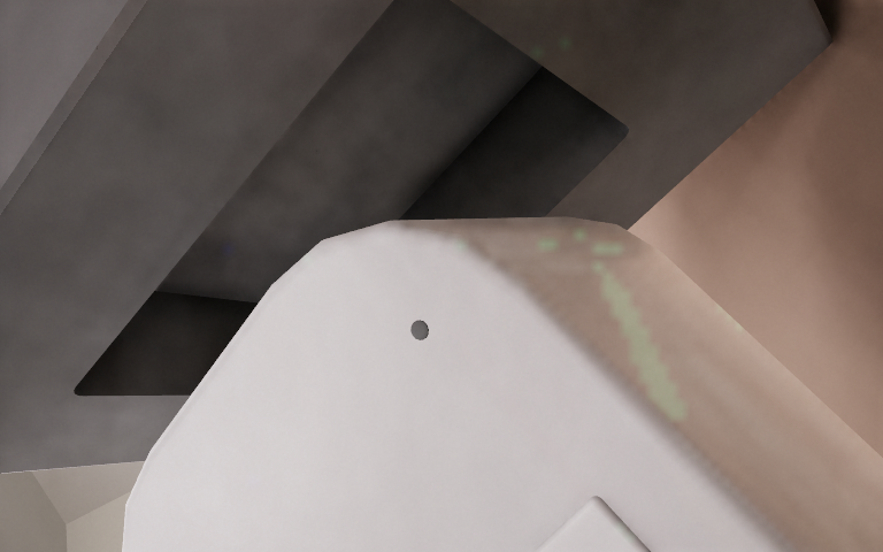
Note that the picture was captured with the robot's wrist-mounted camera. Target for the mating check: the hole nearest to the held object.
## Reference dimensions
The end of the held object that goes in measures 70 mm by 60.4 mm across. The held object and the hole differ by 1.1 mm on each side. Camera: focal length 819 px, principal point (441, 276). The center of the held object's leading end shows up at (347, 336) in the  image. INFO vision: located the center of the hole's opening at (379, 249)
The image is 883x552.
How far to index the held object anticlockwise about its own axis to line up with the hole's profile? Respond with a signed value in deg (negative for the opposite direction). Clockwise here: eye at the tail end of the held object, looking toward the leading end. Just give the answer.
-2
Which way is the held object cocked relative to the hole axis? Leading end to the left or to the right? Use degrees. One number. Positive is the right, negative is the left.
-10
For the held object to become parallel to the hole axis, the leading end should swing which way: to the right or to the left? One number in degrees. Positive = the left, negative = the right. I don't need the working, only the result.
-10
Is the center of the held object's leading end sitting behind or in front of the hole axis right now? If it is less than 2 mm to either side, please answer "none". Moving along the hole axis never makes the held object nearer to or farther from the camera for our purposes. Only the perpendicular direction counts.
none
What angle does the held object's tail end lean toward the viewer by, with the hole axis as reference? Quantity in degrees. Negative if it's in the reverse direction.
-9
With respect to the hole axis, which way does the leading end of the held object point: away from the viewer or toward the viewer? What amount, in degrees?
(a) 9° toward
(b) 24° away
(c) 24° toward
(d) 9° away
a
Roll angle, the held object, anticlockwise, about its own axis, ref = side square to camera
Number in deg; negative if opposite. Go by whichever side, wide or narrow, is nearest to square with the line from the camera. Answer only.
30
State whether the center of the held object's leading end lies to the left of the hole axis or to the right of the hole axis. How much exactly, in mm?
Left, 11 mm
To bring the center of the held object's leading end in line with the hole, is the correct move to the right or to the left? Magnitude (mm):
Right, 11 mm
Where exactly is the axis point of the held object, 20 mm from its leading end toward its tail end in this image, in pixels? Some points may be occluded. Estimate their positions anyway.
(437, 439)
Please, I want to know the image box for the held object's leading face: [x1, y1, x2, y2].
[113, 224, 517, 490]
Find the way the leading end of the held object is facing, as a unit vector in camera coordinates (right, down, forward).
[-0.66, -0.69, 0.28]
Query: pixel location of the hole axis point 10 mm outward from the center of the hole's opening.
(411, 299)
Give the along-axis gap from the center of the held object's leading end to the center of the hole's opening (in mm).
9 mm
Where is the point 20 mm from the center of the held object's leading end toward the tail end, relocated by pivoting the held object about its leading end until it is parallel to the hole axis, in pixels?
(414, 451)
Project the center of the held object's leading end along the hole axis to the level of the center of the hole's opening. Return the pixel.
(319, 288)
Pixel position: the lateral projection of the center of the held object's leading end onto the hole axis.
(409, 296)
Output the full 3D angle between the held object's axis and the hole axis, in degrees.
13°
